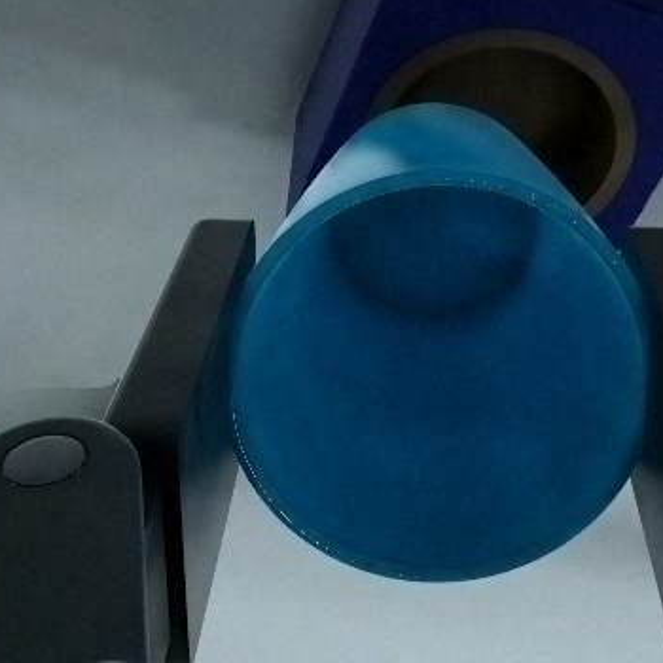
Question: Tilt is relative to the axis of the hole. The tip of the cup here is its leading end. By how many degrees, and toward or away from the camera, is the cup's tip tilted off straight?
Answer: 22 degrees, away from the camera.

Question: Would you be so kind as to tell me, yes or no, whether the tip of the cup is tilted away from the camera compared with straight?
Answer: Yes

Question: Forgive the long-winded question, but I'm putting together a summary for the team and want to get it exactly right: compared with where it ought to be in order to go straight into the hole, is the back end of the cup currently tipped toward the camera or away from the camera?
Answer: Toward

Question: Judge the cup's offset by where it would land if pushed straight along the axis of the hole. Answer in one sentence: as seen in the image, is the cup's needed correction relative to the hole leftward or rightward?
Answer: Its needed correction is rightward.

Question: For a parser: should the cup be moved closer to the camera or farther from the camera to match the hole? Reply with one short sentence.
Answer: It should be moved farther from the camera.
